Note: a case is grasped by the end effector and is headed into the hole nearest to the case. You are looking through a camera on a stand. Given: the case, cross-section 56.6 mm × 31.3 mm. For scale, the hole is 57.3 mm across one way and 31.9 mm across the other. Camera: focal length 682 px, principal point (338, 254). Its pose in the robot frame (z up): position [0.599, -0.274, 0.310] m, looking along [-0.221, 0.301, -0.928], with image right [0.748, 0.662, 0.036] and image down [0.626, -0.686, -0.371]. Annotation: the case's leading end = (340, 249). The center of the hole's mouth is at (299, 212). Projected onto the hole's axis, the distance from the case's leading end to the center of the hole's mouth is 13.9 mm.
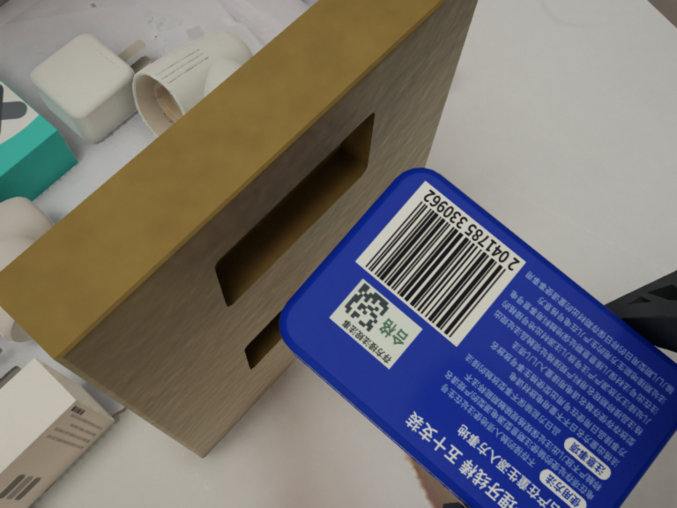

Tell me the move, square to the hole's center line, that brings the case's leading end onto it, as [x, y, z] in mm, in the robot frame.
[0.0, -0.6, 3.4]

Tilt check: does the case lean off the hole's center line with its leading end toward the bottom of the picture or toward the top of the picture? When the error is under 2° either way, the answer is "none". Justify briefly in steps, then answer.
Leading end at (340, 249)
50 mm back along its center line: (492, 376)
If it were straight, that would be at (494, 377)
The difference has a component of 0.9 px toward the bottom of the picture
At about 4.05 px/mm, that's 0.9 / 4.05 = 0.2 mm
Its tail end leans asin(0.2 / 50) = 0° that way
Answer: none

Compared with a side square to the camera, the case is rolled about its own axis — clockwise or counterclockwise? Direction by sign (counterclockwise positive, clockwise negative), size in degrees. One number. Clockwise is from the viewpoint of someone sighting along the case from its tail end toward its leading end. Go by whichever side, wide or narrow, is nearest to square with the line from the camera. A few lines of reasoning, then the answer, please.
Across its leading end, its midline runs from (277, 321) to (401, 180)
Square to the camera, that would run from (279, 321) to (402, 176)
So it's rolled about 9° clockwise
Answer: -9

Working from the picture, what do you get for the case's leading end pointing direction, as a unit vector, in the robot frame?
[-1.00, -0.03, 0.09]

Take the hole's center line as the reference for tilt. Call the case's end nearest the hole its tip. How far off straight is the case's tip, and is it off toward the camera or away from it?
5°, toward the camera

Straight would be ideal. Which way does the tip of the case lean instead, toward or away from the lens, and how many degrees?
Toward the lens, 5°

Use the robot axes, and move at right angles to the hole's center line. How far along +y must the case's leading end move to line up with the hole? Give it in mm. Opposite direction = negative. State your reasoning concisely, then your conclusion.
Move toward the bottom of the picture ≈ -0.6 mm, along [0.00, -0.95, -0.32]
Move to the far side ≈ -3.4 mm, along [0.00, 0.32, -0.95]
y: -0.6 × -0.95 + -3.4 × 0.32 = -0.5 mm
Answer: -0.5

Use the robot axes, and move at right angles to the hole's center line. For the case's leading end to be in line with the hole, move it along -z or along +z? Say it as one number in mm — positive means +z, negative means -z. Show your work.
Move toward the bottom of the picture ≈ -0.6 mm, along [0.00, -0.95, -0.32]
Move to the far side ≈ -3.4 mm, along [0.00, 0.32, -0.95]
z: -0.6 × -0.32 + -3.4 × -0.95 = 3.4 mm
Answer: 3.4

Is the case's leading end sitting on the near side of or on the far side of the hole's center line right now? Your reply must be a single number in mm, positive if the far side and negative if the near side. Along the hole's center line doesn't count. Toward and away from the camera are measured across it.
3.4

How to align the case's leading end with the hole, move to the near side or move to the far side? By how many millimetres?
Near side, 3.4 mm

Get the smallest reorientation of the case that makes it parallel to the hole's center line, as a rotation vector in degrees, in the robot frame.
[0, -5, -1]

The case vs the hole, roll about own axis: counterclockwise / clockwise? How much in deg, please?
Counterclockwise, 10°

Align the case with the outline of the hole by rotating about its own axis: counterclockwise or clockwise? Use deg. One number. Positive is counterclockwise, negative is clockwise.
-10
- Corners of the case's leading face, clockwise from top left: (407, 161), (396, 196), (282, 326), (271, 314)
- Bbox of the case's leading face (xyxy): [271, 161, 407, 326]
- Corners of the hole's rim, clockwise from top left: (212, 266), (376, 108), (366, 170), (228, 309)
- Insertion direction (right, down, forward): [-0.75, -0.63, 0.22]
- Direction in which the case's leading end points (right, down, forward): [-0.76, -0.64, 0.13]
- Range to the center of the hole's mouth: 17.7 cm
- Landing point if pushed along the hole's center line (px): (301, 216)
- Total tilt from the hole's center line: 5°
